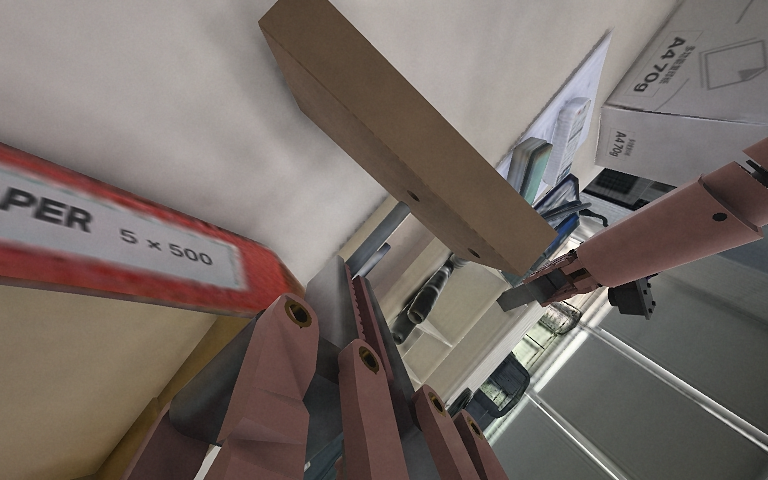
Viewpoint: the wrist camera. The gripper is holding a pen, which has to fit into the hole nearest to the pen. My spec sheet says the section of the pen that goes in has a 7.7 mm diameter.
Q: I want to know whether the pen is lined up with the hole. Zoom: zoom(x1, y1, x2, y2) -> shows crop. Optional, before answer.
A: zoom(350, 150, 450, 250)
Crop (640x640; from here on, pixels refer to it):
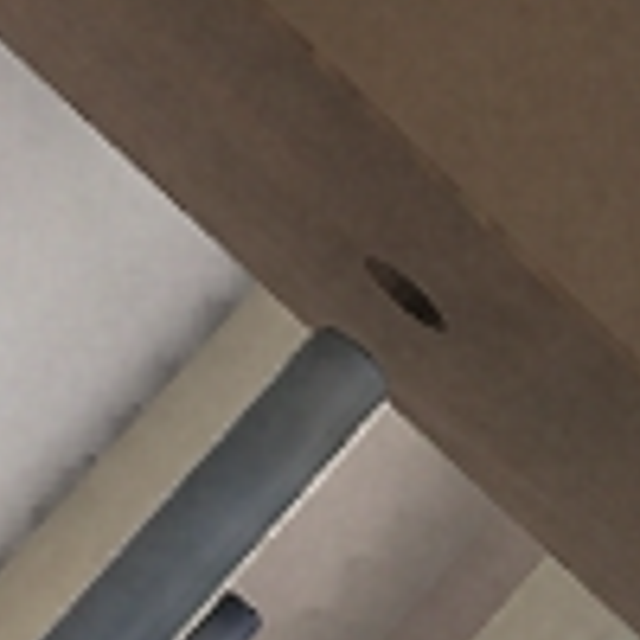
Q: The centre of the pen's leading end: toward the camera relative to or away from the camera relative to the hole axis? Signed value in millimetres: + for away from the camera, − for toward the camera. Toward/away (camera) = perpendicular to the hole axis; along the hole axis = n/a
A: 0
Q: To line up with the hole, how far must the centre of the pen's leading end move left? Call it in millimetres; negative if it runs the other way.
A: 0
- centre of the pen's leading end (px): (357, 355)
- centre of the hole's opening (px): (405, 294)
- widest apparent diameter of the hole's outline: 107 px
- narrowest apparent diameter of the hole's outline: 26 px
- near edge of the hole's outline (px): (414, 284)
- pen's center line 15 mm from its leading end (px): (231, 498)
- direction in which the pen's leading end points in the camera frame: [0.66, -0.75, 0.11]
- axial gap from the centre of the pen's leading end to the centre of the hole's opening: 6 mm
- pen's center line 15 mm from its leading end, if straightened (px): (228, 499)
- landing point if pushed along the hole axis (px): (409, 297)
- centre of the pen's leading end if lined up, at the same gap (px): (352, 352)
